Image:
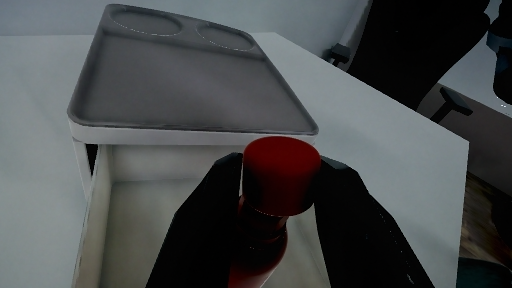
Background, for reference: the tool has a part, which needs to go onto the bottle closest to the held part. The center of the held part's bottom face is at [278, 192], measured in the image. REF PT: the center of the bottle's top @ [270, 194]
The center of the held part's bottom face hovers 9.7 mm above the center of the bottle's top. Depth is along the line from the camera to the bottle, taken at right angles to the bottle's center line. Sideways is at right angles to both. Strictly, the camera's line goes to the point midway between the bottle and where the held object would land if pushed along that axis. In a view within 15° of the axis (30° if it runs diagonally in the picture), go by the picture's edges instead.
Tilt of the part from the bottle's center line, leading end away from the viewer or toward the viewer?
toward
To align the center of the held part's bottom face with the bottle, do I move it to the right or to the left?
left
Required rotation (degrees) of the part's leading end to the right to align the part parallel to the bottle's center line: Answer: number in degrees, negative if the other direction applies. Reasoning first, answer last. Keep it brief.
Leading end at [278, 192]
20 mm back along its center line: [282, 150]
If it were straight, that would be at [296, 159]
The difference has a component of 17.0 px to the left
At about 2.65 px/mm, that's 17.0 / 2.65 = 6.4 mm
Its top leans asin(6.4 / 20) = 19° that way, so its leading end points to the right
So: -19
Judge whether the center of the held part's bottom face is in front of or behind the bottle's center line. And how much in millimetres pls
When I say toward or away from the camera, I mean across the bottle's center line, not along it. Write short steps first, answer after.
Leading end at [278, 192], bottle at [270, 194]
Gap along the axis ≈ 9.7 mm
Pushed straight on, it lands at [270, 205]
Its miss has a component of 9.0 px toward the viewer
Scale that way ≈ 1.65 px/mm
Offset = 9.0 / 1.65 = 5.5 mm
So: 5.5 mm in front
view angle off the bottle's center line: 43 degrees
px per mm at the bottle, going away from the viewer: 1.6
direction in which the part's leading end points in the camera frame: [-0.04, 0.90, 0.43]
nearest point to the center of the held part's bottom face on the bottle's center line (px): [277, 181]
